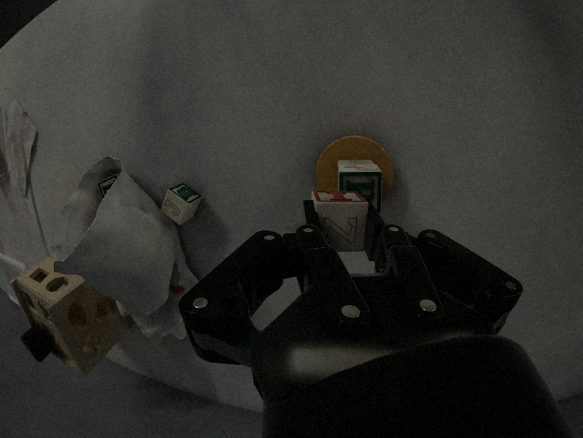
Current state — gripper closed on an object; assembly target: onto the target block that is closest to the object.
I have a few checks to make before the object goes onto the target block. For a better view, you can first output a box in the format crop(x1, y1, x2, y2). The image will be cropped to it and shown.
crop(250, 120, 430, 300)
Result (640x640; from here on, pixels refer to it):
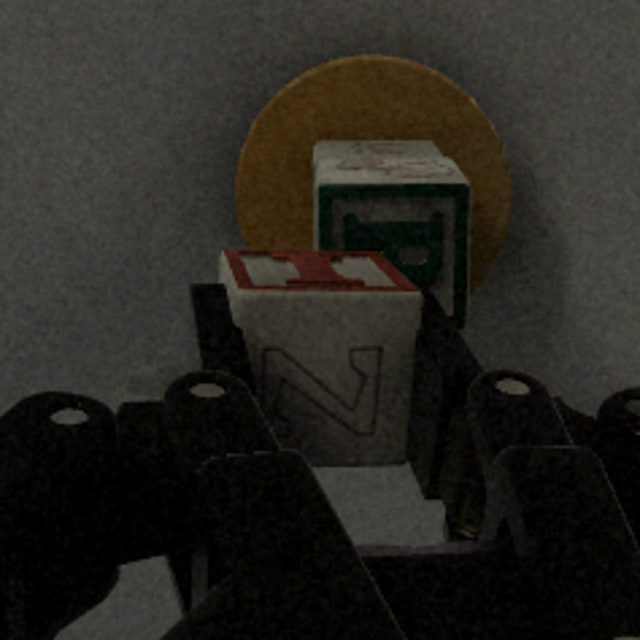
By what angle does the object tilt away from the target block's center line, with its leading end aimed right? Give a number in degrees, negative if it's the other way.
-11
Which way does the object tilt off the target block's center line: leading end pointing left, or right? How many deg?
Left, 11 deg
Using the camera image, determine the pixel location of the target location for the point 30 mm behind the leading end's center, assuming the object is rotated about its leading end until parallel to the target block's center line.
(290, 388)
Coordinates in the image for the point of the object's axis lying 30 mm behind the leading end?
(326, 382)
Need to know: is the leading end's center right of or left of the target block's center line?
Left
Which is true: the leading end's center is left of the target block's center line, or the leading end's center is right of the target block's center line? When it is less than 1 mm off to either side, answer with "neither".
Left
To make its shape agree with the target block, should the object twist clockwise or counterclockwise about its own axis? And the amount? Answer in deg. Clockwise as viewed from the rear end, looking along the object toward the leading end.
Counterclockwise, 4 deg
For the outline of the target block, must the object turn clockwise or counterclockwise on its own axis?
Counterclockwise
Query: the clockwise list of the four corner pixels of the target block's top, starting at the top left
(314, 181), (472, 180), (468, 332), (317, 332)
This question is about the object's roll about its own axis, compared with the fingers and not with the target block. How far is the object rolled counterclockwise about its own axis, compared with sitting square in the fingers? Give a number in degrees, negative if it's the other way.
0
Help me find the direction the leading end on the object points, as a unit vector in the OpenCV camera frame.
[-0.01, -0.31, 0.95]
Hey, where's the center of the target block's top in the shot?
(394, 258)
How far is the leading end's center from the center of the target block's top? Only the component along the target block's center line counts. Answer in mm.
Hard to tell when looking along the axis: about 7 to 27 mm. A look from the side would help.
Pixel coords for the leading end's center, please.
(297, 328)
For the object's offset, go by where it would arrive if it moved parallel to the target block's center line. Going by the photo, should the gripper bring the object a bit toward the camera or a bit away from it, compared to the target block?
A bit toward the camera, 10 mm.
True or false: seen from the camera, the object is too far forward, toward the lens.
False
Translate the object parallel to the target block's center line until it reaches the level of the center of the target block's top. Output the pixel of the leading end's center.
(299, 312)
